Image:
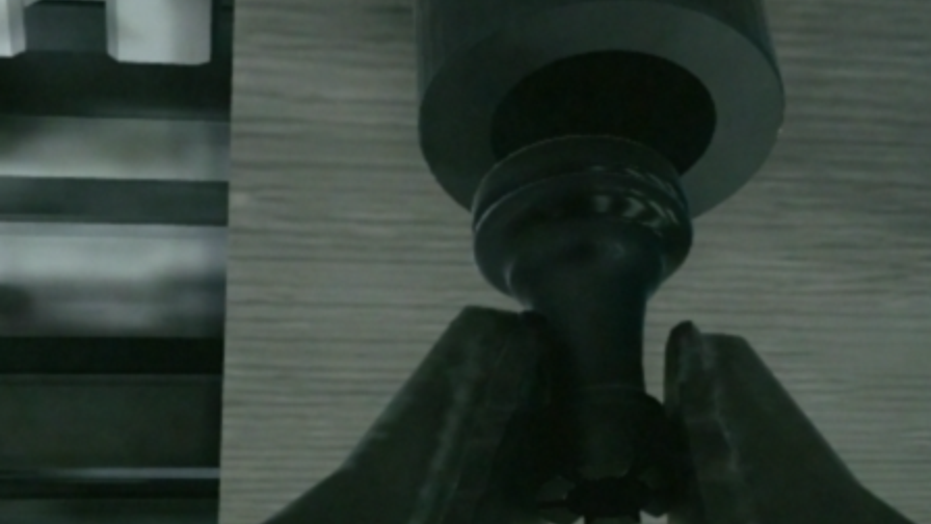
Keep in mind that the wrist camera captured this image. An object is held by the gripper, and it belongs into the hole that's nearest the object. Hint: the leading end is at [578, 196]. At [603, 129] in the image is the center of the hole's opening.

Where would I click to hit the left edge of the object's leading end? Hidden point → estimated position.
[471, 208]

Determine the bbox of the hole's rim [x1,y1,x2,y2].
[490, 50, 716, 202]

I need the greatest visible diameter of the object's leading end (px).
213

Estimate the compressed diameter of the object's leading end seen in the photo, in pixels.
124

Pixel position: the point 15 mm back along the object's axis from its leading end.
[594, 354]

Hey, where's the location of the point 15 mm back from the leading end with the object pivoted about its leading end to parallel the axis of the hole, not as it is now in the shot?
[595, 347]

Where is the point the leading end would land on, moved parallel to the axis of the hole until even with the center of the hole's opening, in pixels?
[570, 126]

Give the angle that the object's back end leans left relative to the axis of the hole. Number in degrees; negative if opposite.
1

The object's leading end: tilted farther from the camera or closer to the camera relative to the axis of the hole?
Closer

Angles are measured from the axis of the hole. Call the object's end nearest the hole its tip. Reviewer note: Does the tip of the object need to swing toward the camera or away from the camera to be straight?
The tip needs to swing 4° away from the camera.

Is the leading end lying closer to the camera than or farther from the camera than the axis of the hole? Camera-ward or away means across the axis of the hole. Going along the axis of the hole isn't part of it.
Closer

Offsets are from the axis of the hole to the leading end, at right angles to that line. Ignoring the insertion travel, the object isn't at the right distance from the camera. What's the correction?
Move it farther from the camera.

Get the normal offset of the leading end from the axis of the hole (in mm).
3

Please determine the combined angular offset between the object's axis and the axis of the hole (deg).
4
